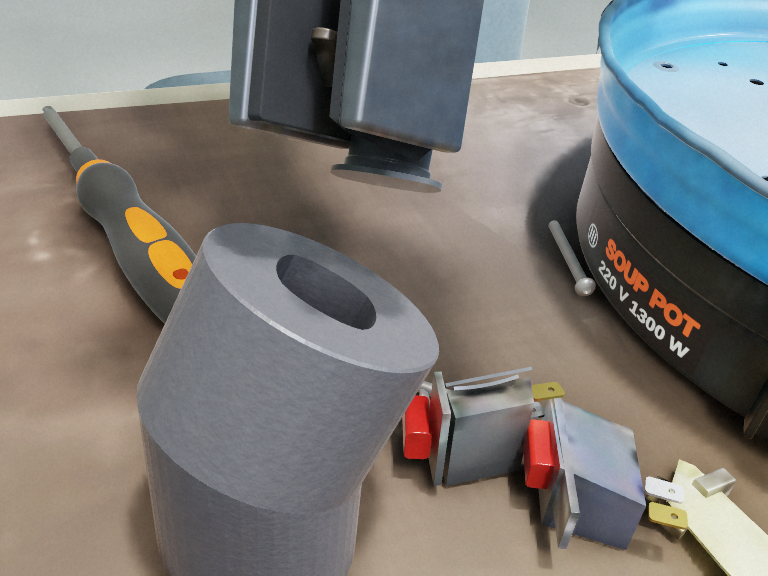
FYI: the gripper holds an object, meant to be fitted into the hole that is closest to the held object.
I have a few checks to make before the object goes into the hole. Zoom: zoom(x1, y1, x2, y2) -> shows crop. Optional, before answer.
zoom(220, 130, 500, 410)
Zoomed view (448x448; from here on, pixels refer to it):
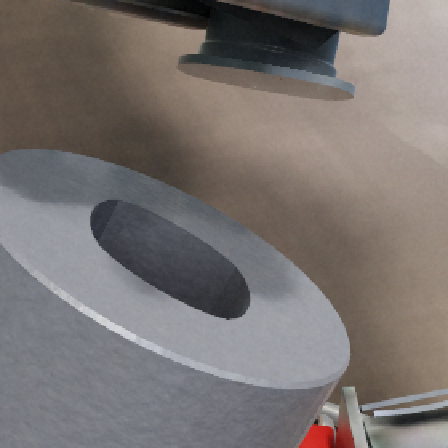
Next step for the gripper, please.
Tilt the object's tail end 17° right and 18° closer to the camera, pivoting on its leading end. Then push it straight in.
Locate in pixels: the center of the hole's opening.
(170, 256)
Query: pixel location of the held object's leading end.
(263, 82)
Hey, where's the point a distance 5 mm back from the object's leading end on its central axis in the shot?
(271, 40)
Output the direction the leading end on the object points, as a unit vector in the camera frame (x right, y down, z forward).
[-0.19, 0.98, 0.03]
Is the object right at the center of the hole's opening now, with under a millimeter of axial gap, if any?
No
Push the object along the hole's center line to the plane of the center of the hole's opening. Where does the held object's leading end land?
(171, 255)
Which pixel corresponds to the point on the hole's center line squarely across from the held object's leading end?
(263, 83)
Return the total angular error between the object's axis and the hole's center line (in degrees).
25°
